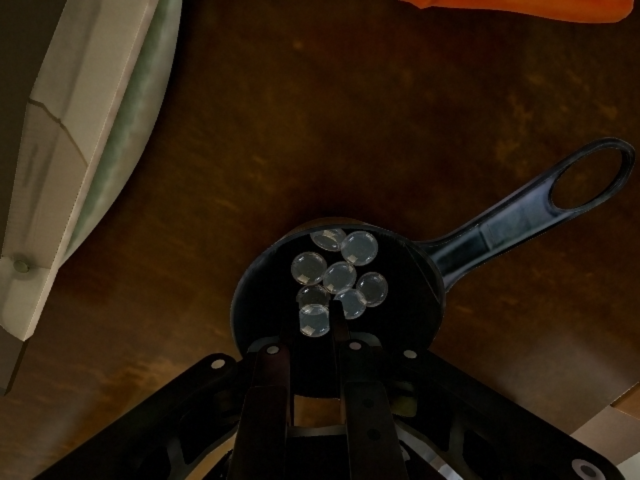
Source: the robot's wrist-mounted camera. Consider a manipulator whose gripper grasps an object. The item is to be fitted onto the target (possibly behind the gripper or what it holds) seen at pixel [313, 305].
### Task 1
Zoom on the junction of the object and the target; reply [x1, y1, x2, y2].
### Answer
[250, 260, 350, 360]
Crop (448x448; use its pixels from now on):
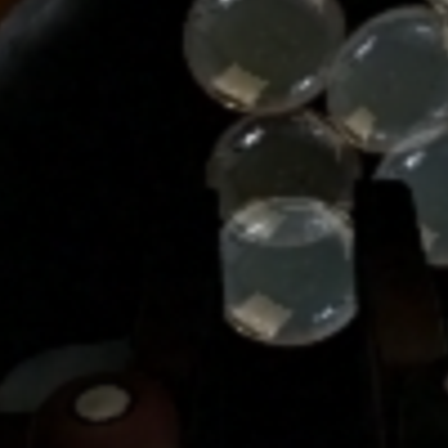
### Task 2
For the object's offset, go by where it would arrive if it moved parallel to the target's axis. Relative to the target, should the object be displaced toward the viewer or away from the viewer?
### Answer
Toward the viewer
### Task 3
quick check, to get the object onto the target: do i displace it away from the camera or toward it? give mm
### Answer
toward the camera, 4.8 mm
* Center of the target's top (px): [286, 203]
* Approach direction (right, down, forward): [-0.05, -0.38, 0.93]
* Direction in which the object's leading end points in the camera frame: [-0.03, -0.36, 0.93]
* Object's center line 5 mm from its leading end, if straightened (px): [290, 279]
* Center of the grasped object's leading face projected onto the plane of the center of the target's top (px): [288, 237]
